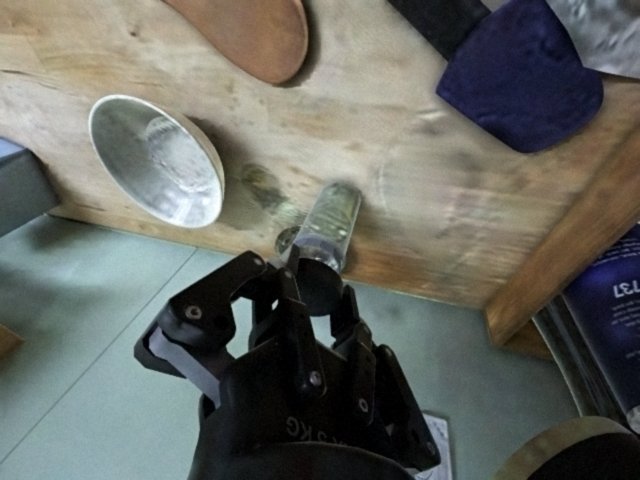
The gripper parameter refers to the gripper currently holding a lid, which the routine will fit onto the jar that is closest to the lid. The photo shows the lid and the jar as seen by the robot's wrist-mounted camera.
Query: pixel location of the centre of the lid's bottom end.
(310,282)

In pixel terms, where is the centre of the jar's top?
(313,264)

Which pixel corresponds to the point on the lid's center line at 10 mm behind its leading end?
(306,293)

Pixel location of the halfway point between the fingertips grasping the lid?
(315,272)

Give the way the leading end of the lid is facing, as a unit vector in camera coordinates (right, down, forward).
[0.21, -0.62, 0.75]

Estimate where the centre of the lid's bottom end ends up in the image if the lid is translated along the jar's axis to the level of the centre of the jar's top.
(317,262)

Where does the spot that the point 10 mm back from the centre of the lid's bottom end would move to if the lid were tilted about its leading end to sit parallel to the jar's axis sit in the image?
(306,293)

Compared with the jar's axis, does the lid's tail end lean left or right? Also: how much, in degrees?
2 degrees right

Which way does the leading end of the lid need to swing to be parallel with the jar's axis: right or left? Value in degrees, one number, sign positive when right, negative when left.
+2

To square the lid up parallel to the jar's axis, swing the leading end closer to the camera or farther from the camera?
Closer
